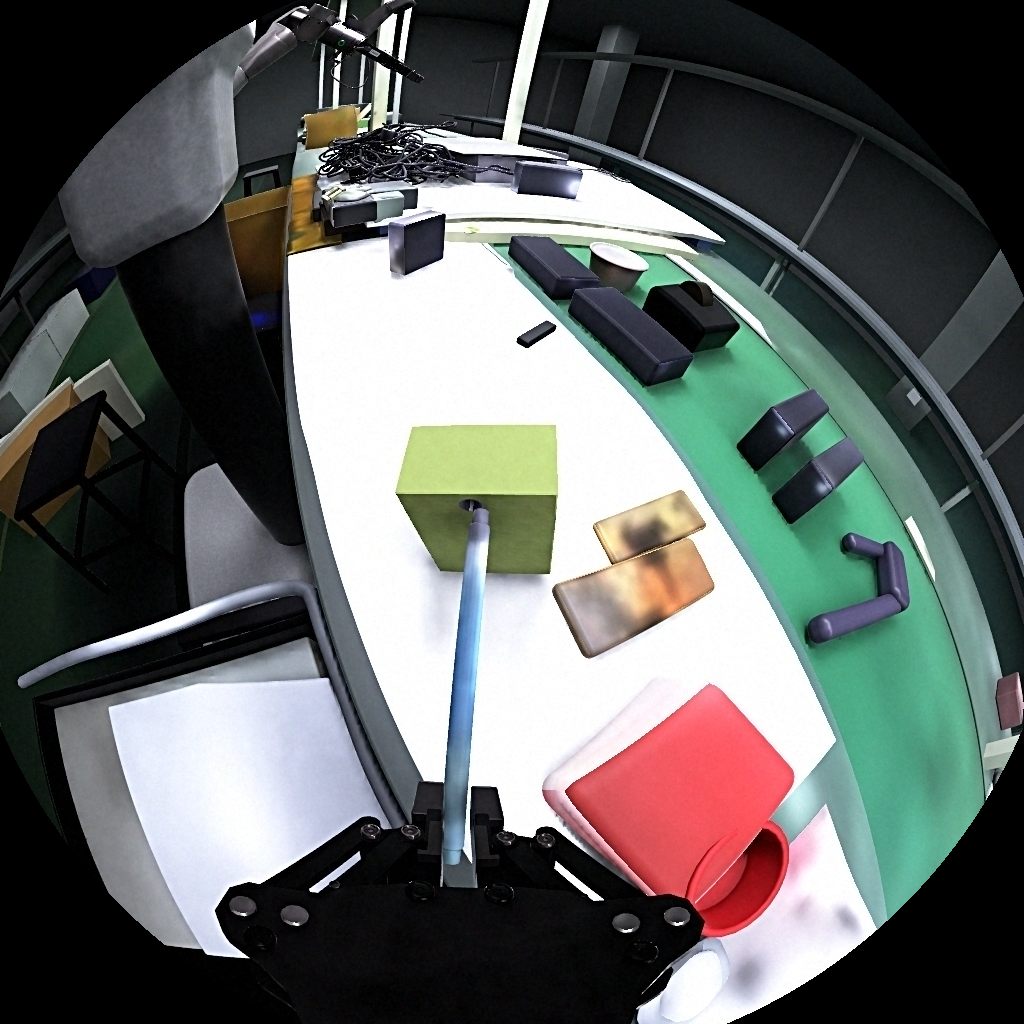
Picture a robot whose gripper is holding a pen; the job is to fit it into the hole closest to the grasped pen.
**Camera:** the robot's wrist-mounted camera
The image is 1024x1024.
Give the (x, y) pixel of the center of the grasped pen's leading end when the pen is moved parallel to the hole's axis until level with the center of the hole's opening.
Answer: (482, 504)
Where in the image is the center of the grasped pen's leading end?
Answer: (481, 511)
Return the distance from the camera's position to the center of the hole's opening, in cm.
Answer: 15.2 cm
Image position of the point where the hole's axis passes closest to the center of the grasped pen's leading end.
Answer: (470, 512)
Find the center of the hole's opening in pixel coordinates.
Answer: (471, 505)
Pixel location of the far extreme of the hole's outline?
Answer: (470, 511)
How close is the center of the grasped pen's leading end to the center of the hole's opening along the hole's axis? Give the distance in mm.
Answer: 3.2 mm
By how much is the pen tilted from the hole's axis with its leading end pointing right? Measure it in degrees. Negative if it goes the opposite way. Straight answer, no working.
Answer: 1
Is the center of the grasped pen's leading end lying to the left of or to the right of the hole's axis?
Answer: right
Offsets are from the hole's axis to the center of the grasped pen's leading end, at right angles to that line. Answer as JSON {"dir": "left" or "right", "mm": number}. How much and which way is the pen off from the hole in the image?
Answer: {"dir": "right", "mm": 4.2}
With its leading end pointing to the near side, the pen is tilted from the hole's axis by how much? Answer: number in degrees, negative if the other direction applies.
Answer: 4
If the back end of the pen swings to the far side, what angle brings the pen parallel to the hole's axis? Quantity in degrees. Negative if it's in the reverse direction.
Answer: -4
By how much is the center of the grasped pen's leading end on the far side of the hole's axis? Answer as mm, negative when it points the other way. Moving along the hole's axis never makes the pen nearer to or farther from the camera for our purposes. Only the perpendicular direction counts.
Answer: -1.8
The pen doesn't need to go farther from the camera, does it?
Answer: Yes, it does.
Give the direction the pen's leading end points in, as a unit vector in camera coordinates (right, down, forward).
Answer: [0.07, -0.89, 0.45]
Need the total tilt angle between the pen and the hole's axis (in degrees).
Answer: 4
